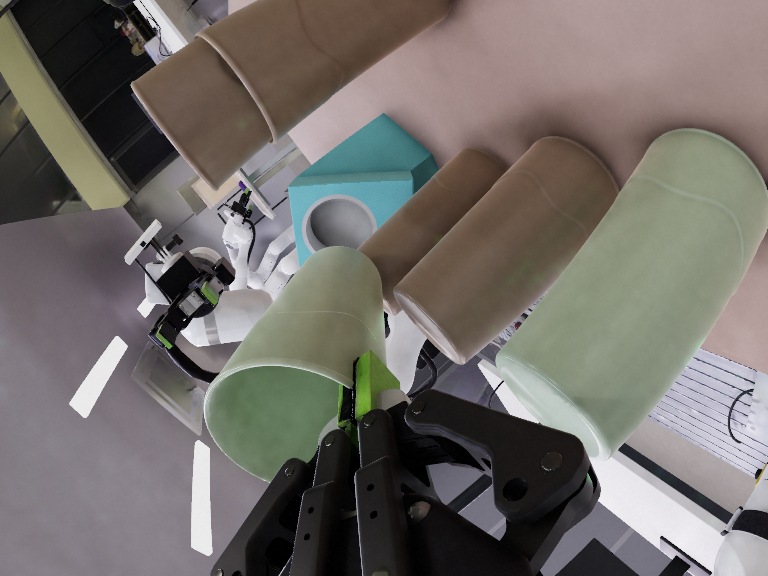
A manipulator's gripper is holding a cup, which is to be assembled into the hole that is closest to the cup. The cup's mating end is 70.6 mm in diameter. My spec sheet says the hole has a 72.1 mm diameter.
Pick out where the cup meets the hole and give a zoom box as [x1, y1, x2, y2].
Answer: [160, 130, 540, 510]
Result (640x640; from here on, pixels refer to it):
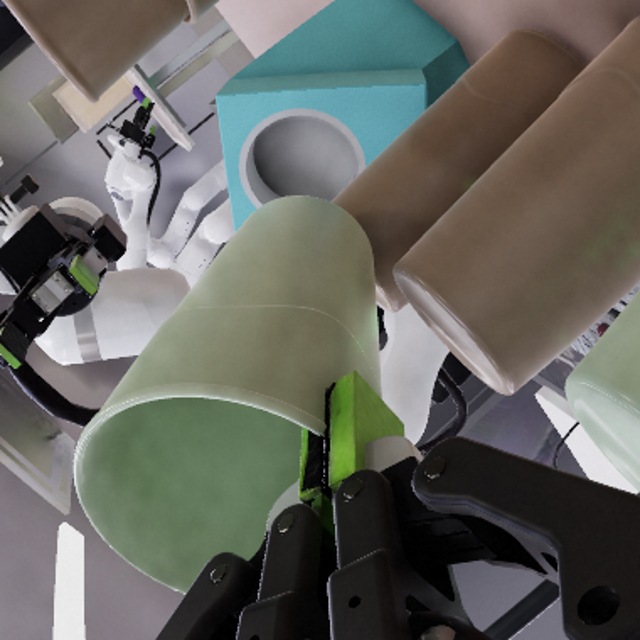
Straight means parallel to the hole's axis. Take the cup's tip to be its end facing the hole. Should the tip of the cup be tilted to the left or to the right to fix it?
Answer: The tip should be tilted to the left.
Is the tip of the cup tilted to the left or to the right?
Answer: The tip is tilted to the right.
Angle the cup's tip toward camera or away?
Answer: toward
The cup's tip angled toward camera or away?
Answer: away
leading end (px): [303, 260]
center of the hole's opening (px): [301, 170]
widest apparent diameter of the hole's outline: 113 px
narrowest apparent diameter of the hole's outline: 105 px
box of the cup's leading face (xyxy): [235, 194, 373, 320]
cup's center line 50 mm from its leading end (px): [286, 313]
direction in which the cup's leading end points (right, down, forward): [0.03, -0.44, 0.90]
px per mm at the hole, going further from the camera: 1.5
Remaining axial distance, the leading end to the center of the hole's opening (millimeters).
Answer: Can't tell exactly from this far: roughly 79 to 121 mm. A closer look would settle it.
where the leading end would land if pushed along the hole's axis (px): [319, 171]
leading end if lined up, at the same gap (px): [279, 258]
